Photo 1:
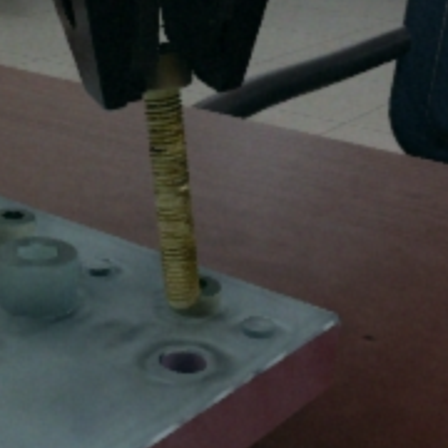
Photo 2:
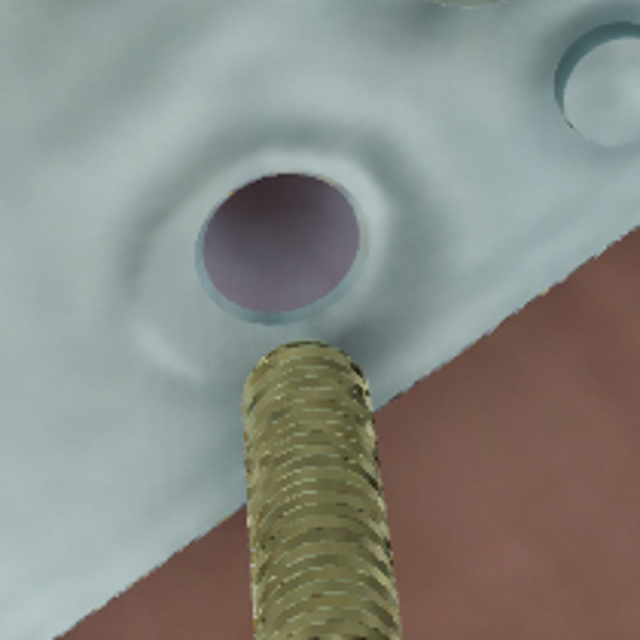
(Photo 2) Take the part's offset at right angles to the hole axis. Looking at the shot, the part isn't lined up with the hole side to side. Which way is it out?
Left
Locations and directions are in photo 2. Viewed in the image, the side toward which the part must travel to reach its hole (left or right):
Right
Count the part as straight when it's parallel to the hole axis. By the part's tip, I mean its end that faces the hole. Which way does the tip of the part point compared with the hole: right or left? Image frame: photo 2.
Right
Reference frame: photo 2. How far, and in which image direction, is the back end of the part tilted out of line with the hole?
6° to the left
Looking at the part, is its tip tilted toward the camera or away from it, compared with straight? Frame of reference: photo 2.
away
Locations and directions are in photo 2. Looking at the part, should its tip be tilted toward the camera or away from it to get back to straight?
toward
